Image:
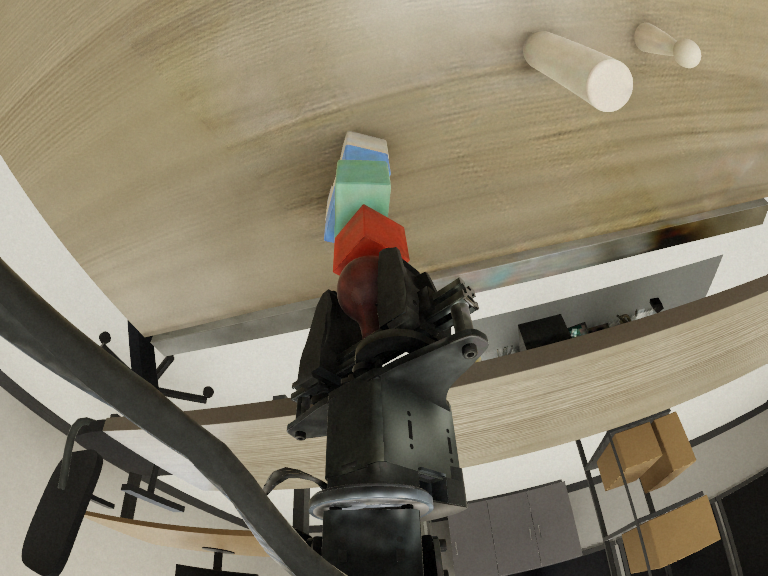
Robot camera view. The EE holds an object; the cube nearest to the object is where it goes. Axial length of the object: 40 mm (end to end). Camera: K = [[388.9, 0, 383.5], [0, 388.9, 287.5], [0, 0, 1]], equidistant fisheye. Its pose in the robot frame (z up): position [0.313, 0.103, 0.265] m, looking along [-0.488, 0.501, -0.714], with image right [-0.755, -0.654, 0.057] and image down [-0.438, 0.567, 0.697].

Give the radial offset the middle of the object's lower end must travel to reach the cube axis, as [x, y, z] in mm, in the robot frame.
[0.8, -1.6, 0.0]
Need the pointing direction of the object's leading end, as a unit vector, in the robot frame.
[0.00, -0.01, -1.00]
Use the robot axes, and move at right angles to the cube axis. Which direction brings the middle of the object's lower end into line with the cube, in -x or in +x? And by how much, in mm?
+x, 0.8 mm
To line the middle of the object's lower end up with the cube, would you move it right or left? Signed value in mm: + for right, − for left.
0.4
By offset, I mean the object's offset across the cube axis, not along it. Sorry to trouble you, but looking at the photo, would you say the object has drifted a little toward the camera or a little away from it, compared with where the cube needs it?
away
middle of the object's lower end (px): [370, 276]
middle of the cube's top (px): [370, 267]
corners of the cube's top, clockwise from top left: [362, 234], [410, 260], [377, 295], [331, 273]
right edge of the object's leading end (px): [399, 275]
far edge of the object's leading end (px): [371, 297]
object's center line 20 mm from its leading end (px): [371, 306]
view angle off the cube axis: 41°
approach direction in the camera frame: [-0.06, -0.70, 0.71]
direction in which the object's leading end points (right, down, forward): [-0.05, -0.70, 0.71]
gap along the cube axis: 5.5 mm
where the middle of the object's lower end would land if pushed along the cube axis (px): [369, 269]
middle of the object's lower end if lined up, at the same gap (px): [370, 274]
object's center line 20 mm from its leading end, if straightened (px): [371, 306]
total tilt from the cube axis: 1°
